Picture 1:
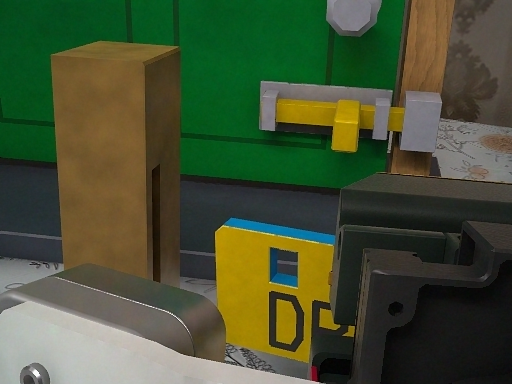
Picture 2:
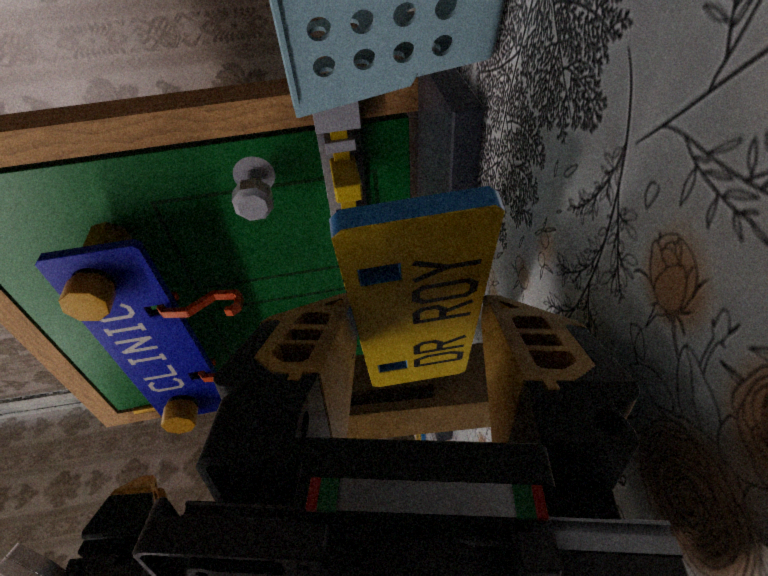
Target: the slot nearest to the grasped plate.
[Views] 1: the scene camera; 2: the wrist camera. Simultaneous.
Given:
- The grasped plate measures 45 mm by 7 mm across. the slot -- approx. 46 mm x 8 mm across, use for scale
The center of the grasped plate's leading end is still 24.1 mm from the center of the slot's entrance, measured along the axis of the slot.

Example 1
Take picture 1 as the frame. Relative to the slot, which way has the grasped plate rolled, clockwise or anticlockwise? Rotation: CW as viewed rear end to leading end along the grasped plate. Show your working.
Across its leading end, its midline runs from x=219, y=224 to x=222, y=332
Matched to the slot, that would run from x=220, y=222 to x=221, y=333
So it's rolled about 3° anticlockwise
Final answer: anticlockwise
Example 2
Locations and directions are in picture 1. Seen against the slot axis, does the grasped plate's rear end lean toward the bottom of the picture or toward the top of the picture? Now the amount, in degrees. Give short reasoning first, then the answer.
Leading end at x=220, y=280
30 mm back along its center line: x=304, y=297
If it were straight, that would be at x=308, y=291
The difference has a component of 5.7 px toward the bottom of the picture
At about 3.07 px/mm, that's 5.7 / 3.07 = 1.9 mm
Its rear end leans asin(1.9 / 30) = 4° that way, so its leading end points toward the top of the picture
Final answer: 4° down
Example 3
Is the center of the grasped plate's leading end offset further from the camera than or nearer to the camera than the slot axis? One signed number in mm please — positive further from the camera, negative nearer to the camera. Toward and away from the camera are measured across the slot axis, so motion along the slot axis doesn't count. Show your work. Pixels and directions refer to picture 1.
Picture 1: leading end at x=220, y=280, slot at x=156, y=230
Picture 2: leading end at x=417, y=373, slot at x=390, y=394
Let g be the gap along the axis, d the offset away from picture 1's camera, and s the offset downward in picture 1
s ≈ 14.0 mm
In picture 1 it looks 23.7 mm out along the axis: 0.95 g + 0.31 d - 0.01 s = 23.7
In picture 2 it looks 8.8 mm out along the axis: 0.48 g + 0.79 d - 0.38 s = 8.8
Solving: g = 24.0 mm, d = 3.3 mm
Final answer: 3.3
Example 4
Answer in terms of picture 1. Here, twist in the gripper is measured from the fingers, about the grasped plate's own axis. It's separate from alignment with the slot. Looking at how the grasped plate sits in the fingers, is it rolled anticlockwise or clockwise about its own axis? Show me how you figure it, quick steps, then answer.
Across its leading end, its midline runs from x=219, y=224 to x=222, y=332
Square in the fingers, that would run from x=224, y=220 to x=217, y=337
So it's rolled about 11° anticlockwise
Final answer: anticlockwise
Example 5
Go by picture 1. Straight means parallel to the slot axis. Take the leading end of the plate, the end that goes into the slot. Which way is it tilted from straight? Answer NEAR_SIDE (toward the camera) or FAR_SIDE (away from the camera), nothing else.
FAR_SIDE
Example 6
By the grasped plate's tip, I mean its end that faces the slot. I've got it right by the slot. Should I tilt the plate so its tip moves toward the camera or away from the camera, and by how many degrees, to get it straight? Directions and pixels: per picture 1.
Tip toward the camera, 11°
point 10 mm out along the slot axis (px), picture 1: x=184, y=233
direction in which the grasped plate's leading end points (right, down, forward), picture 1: [-0.92, -0.14, 0.36]
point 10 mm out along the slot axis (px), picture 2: x=389, y=385
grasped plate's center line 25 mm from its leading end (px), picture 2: x=417, y=354
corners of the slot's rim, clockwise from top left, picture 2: x=346, y=392, x=432, y=383, x=435, y=397, x=347, y=406
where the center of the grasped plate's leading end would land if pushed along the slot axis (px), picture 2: x=417, y=398
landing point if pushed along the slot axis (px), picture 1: x=153, y=271
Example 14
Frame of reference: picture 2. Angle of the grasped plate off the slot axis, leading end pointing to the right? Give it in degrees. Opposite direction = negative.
1
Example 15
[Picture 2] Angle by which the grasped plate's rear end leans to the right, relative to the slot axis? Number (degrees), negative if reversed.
-1
